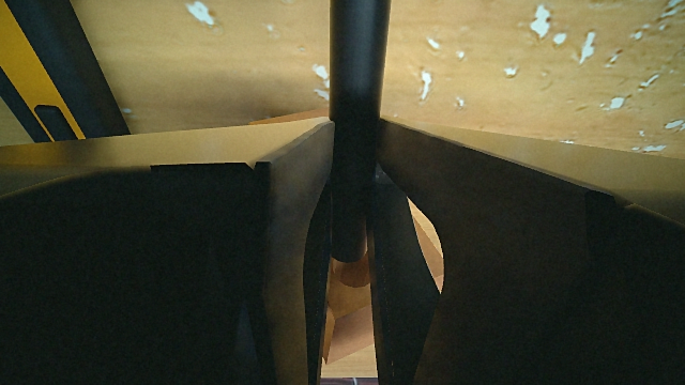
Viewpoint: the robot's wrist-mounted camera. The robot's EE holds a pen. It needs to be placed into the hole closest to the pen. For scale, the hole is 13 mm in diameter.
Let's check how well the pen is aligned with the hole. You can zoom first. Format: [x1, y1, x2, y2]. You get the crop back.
[240, 120, 430, 310]
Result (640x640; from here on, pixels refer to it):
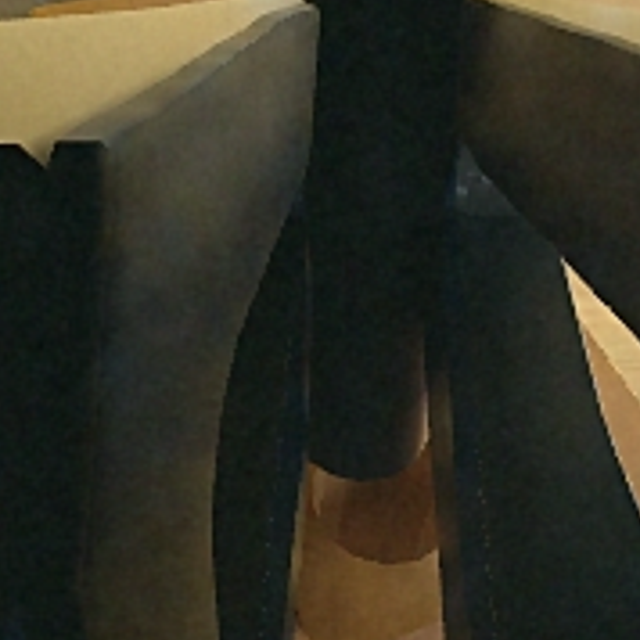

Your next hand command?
Tilt the pen's rear end 6° to the right and 12° toward the viewer, pivoting on its leading end. Move the pen 3.1 mm to the right and 1.3 mm toward the viewer. Then slide it straight in.
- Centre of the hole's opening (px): (386, 495)
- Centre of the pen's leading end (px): (360, 441)
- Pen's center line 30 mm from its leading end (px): (377, 131)
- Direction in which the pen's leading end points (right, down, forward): [-0.03, 0.81, 0.59]
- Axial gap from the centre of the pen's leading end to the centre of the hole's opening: 5.4 mm
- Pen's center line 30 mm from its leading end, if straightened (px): (407, 196)
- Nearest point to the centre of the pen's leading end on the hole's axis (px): (394, 463)
